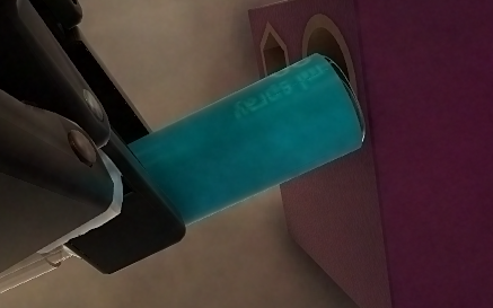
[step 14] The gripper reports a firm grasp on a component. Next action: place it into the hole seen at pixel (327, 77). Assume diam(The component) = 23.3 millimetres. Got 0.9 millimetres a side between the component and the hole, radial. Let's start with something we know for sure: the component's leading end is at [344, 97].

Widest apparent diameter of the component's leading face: 99 px
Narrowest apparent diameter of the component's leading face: 26 px
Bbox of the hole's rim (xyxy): [306, 27, 350, 126]
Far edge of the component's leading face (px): [331, 98]
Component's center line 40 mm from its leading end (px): [181, 173]
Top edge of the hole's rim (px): [316, 28]
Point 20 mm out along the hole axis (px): [250, 97]
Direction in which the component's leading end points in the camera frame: [0.89, -0.42, -0.16]
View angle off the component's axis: 76 degrees
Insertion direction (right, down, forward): [0.97, -0.25, 0.00]
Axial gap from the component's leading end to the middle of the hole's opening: 3.3 mm
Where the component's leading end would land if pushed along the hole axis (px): [358, 93]
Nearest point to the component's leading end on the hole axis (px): [314, 81]

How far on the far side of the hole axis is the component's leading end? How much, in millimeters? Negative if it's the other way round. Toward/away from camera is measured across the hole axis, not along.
-15.4

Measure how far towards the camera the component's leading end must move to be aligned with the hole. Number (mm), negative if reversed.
-15.4

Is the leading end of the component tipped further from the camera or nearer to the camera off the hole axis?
Nearer

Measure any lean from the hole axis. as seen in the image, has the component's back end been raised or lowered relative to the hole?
it's been lowered.

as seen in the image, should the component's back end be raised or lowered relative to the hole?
it should be raised.
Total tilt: 14 degrees
